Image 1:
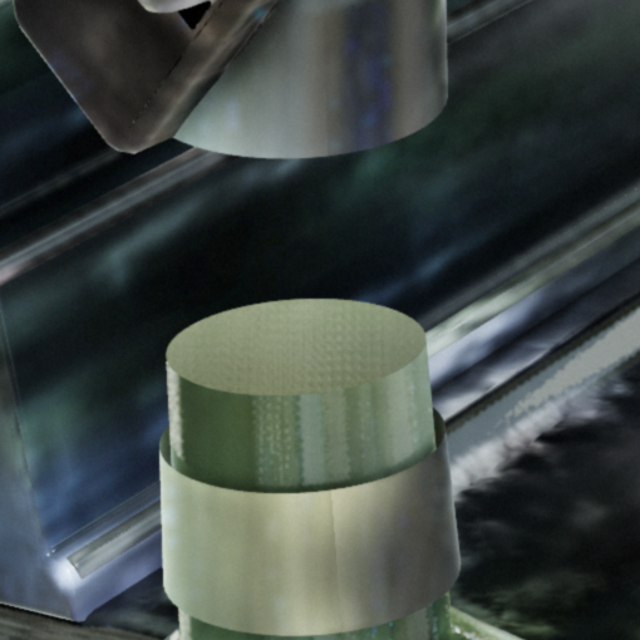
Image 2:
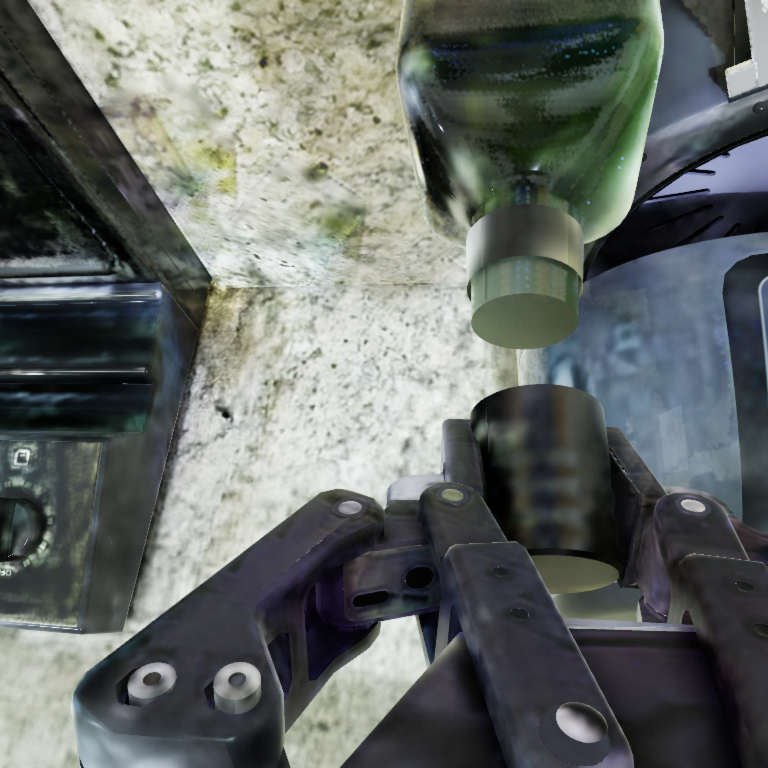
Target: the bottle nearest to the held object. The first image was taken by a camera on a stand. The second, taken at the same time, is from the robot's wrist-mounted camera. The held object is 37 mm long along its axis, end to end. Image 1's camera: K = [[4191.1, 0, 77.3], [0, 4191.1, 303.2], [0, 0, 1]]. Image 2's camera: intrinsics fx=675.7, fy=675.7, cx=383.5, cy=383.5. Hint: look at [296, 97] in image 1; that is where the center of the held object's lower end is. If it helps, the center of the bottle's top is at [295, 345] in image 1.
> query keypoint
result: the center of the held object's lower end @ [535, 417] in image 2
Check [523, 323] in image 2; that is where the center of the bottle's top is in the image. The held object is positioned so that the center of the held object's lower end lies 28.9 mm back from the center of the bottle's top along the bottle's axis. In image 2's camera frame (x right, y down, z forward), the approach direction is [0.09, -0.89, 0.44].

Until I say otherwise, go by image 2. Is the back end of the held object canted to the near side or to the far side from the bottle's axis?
Near side

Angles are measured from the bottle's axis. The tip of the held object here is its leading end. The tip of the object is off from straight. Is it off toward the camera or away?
away

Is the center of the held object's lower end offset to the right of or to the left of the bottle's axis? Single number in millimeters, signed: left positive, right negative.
-3

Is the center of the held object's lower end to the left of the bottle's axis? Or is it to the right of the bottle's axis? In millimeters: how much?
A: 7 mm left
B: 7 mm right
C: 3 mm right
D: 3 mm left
C

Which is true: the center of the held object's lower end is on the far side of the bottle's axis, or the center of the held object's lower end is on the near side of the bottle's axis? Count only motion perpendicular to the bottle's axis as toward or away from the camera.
Near side

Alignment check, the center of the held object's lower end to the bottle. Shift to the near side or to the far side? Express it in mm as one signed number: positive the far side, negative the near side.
4

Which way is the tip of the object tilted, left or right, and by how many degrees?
Left, 3 degrees
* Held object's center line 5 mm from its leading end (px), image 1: [294, 52]
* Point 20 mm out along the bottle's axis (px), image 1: [282, 166]
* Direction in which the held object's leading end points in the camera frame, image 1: [0.06, 0.90, 0.43]
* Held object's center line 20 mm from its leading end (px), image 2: [541, 497]
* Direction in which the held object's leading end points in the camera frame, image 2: [0.06, -0.85, 0.52]
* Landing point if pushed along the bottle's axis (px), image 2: [535, 314]
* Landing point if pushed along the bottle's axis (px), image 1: [314, 360]
